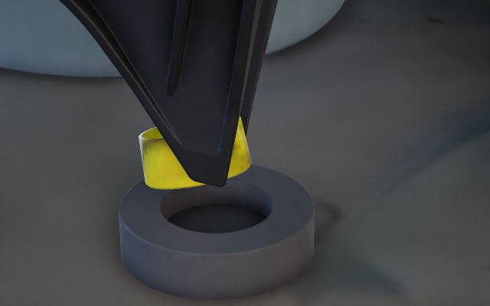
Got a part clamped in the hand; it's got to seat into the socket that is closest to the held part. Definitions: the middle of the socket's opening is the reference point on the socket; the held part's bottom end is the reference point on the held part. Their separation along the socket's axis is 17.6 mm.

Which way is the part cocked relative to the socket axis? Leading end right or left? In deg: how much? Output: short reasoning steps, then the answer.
Leading end at (199, 174)
10 mm back along its center line: (193, 147)
If it were straight, that would be at (198, 149)
The difference has a component of 4.6 px left
At about 2.82 px/mm, that's 4.6 / 2.82 = 1.6 mm
Its back end leans asin(1.6 / 10) = 9° that way, so its leading end points right
So: right, 9 deg
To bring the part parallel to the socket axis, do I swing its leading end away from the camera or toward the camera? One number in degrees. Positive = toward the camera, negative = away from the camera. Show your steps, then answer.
Leading end at (199, 174)
10 mm back along its center line: (193, 147)
If it were straight, that would be at (198, 149)
The difference has a component of 3.3 px away from the camera
At about 1.24 px/mm, that's 3.3 / 1.24 = 2.7 mm
Its back end leans asin(2.7 / 10) = 16° that way, so its leading end points toward the camera
So: -16
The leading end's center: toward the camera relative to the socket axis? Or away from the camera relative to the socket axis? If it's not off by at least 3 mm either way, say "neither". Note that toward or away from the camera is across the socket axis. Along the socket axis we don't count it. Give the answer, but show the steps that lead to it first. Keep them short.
Leading end at (199, 174), socket at (216, 205)
Gap along the axis ≈ 17.6 mm
Pushed straight in, it lands at (200, 217)
Its miss has a component of 12.4 px toward the camera
Scale that way ≈ 1.32 px/mm
Offset = 12.4 / 1.32 = 9.4 mm
So: toward
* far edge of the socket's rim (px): (215, 179)
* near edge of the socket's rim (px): (217, 233)
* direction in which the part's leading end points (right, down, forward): [0.18, 0.96, 0.19]
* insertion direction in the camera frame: [0.01, 0.90, 0.44]
